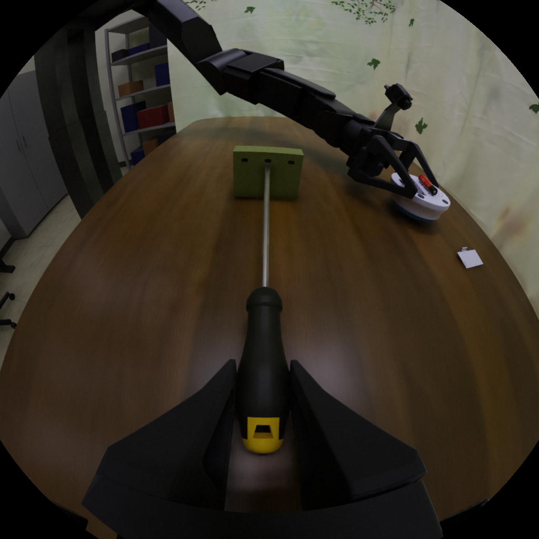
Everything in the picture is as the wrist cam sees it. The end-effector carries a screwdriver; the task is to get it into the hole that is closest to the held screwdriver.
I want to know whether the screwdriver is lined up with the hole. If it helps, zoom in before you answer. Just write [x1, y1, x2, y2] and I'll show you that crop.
[230, 130, 330, 230]
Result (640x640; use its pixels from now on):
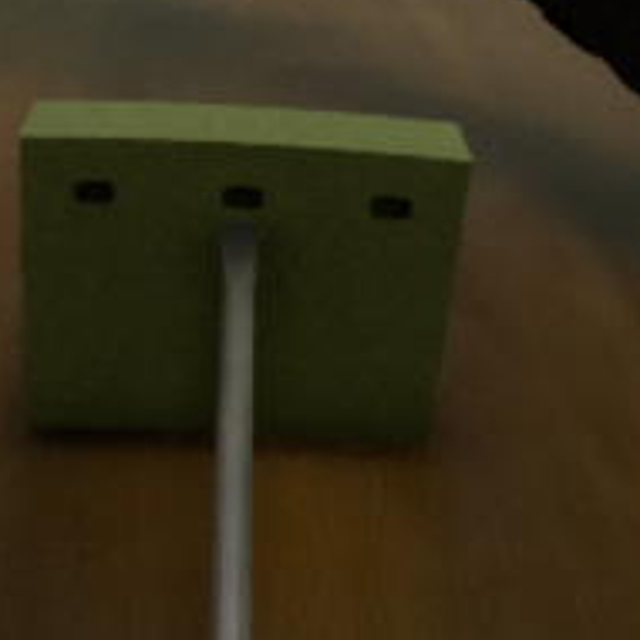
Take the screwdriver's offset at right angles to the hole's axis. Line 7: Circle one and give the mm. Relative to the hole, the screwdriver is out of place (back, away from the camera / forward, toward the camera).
Back, away from the camera, 4.7 mm
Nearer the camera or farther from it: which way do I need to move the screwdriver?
Nearer the camera.
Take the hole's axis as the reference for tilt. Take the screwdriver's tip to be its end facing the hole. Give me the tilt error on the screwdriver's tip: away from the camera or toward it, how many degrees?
Toward the camera, 7°
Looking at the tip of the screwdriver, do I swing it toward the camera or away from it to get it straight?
Away
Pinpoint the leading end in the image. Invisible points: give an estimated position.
(239, 224)
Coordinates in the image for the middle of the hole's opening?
(242, 197)
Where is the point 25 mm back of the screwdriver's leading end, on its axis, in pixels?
(237, 299)
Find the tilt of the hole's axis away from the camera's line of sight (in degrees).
20
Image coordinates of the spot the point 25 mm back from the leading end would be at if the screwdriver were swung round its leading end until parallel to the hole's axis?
(237, 281)
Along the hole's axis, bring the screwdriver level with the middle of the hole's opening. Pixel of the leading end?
(239, 222)
